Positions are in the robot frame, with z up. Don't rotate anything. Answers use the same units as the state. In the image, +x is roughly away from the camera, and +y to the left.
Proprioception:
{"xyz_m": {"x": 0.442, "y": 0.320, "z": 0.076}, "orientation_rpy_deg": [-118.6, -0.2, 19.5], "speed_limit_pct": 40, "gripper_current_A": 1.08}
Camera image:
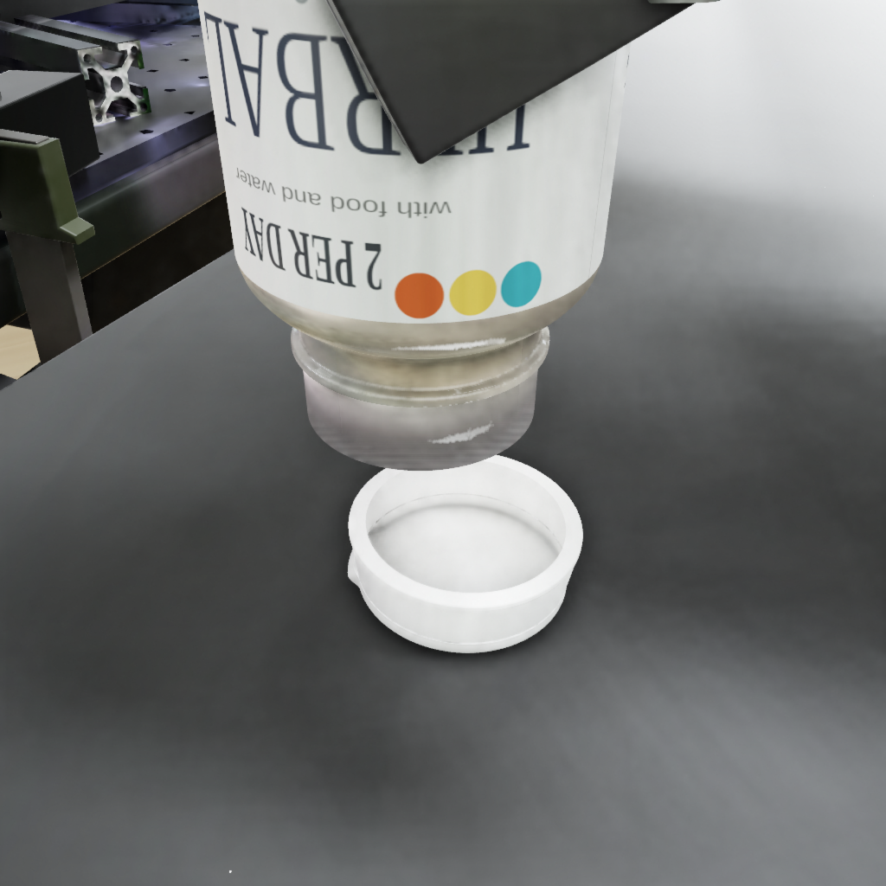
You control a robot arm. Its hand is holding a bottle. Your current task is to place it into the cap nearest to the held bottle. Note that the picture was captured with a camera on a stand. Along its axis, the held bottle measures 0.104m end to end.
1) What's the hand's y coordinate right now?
0.320 m
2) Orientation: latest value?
[-118.6, -0.2, 19.5]
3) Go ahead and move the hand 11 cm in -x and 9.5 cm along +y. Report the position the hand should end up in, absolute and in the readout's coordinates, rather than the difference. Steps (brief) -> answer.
Now at {"x": 0.442, "y": 0.320, "z": 0.076}
Move by {"x": -0.110, "y": 0.095, "z": 0.000}
x: 0.442 - 0.110 = 0.332
y: 0.320 + 0.095 = 0.415
z: 0.076 + 0.000 = 0.076
Answer: {"x": 0.332, "y": 0.415, "z": 0.076}
